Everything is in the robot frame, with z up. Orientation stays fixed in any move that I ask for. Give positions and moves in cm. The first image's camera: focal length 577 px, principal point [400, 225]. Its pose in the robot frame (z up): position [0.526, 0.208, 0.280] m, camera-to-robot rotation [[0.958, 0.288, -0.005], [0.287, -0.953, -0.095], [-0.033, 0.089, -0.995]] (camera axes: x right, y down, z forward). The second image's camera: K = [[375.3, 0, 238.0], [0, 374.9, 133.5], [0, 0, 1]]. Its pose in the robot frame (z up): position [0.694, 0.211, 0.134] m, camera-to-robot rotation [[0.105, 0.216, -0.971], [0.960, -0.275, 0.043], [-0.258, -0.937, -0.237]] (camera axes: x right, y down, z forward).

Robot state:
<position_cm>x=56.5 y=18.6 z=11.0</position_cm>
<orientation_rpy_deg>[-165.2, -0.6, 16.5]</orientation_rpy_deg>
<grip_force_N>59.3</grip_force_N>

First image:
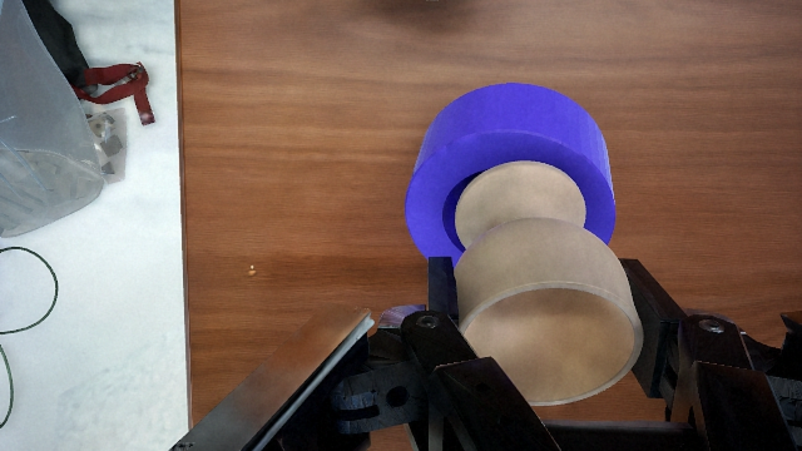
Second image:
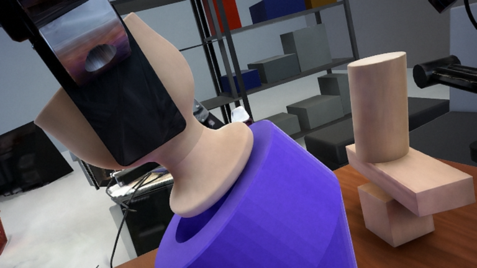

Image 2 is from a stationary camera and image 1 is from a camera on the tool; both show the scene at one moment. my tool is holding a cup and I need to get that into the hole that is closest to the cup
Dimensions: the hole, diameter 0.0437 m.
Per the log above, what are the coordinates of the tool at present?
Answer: x=56.5 y=18.6 z=11.0

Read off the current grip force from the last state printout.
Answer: 59.3 N

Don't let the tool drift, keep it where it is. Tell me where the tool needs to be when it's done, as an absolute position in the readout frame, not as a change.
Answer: x=56.5 y=18.6 z=11.0

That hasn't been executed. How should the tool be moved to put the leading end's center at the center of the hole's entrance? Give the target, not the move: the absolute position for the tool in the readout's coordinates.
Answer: x=56.3 y=18.2 z=10.2
